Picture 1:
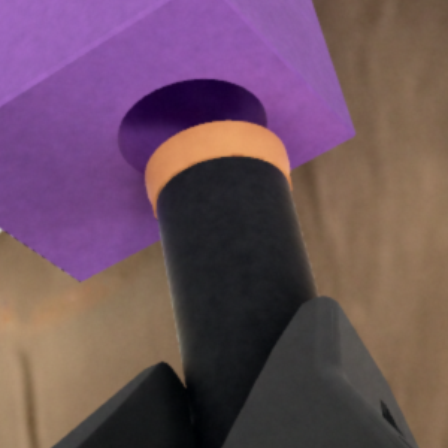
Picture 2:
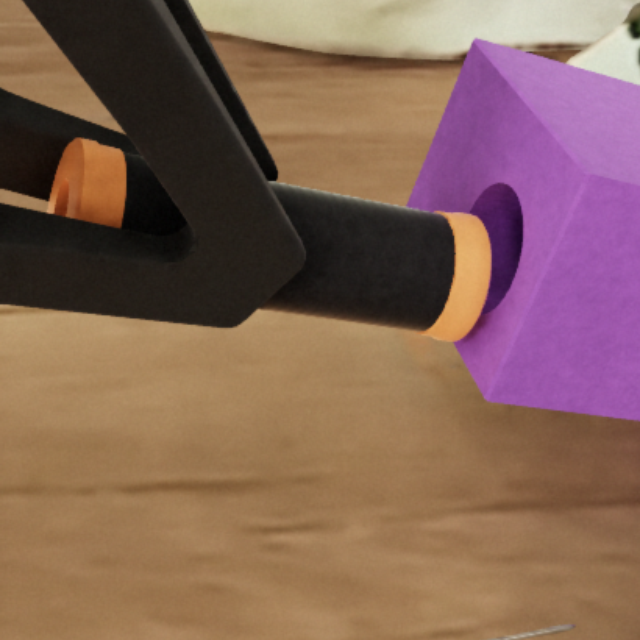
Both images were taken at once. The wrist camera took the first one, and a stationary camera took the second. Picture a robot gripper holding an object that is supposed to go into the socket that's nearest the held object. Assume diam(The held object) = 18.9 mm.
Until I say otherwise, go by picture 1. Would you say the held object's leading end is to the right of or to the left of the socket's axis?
right

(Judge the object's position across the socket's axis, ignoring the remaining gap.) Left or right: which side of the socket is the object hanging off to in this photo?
right

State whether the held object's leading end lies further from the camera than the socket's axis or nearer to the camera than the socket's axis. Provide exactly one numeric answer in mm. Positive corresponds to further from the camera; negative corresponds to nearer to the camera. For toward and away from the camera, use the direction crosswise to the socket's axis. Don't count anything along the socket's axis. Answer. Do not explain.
6

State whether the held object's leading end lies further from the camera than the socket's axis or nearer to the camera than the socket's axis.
further
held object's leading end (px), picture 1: (215, 166)
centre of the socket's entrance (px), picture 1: (192, 132)
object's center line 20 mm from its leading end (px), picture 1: (243, 292)
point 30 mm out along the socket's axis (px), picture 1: (232, 327)
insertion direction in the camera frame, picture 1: [-0.11, -0.73, 0.68]
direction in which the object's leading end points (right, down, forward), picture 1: [-0.12, -0.73, 0.67]
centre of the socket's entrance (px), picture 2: (489, 248)
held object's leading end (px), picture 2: (462, 278)
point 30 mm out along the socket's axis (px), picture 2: (295, 210)
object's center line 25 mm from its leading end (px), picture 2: (302, 251)
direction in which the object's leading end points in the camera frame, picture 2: [0.84, 0.15, 0.53]
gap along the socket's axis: 2 mm
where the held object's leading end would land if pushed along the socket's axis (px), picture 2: (473, 280)
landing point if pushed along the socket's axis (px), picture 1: (213, 156)

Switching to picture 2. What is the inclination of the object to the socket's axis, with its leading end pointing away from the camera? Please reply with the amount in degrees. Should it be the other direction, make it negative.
-0.5
